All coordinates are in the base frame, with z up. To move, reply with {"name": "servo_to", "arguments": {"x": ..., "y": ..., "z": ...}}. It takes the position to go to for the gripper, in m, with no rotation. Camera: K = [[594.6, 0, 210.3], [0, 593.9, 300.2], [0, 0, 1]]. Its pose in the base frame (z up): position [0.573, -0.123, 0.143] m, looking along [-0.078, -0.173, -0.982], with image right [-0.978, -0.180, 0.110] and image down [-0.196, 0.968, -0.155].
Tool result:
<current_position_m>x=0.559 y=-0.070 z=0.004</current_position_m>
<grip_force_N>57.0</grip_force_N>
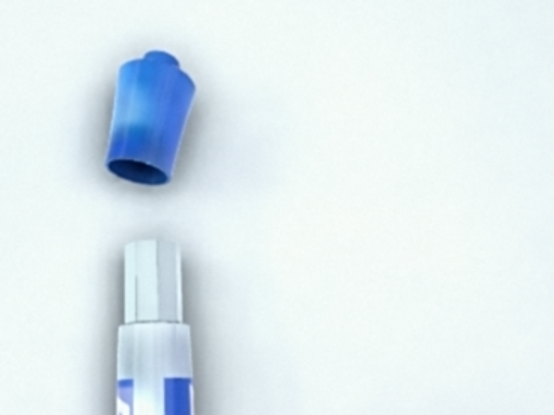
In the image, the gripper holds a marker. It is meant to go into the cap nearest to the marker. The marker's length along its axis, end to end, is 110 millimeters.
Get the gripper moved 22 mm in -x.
{"name": "servo_to", "arguments": {"x": 0.537, "y": -0.070, "z": 0.004}}
